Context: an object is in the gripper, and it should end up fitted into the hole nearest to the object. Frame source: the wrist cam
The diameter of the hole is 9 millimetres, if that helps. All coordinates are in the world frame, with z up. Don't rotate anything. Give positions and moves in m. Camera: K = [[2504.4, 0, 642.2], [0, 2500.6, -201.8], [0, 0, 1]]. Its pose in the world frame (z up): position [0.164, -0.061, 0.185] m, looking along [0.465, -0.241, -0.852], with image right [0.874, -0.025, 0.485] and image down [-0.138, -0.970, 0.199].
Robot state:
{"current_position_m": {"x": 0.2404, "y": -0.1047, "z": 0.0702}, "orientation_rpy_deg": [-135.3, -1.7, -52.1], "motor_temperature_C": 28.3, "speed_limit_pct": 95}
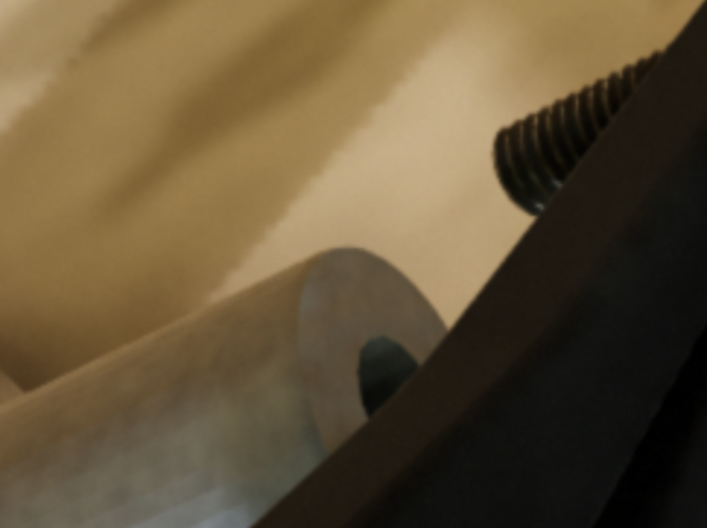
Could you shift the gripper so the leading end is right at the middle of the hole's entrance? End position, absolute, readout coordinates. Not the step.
{"x": 0.2333, "y": -0.1190, "z": 0.0677}

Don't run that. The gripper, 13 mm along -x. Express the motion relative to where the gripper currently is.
{"x": -0.0130, "y": 0.0000, "z": 0.0000}
